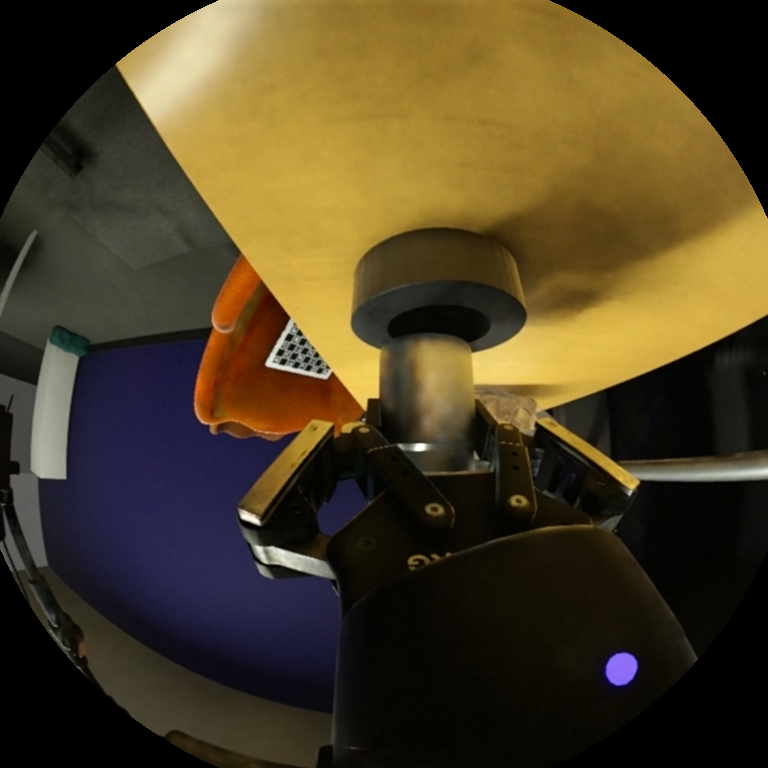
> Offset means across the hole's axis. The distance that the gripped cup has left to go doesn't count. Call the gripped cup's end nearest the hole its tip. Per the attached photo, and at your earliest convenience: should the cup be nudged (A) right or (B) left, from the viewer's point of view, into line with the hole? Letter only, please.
A

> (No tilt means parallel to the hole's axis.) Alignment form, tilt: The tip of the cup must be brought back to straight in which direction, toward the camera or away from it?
The tip must be brought back 5° away from the camera.

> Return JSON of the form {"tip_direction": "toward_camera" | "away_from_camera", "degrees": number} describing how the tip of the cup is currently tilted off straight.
{"tip_direction": "toward_camera", "degrees": 5}

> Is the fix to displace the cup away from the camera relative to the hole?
No
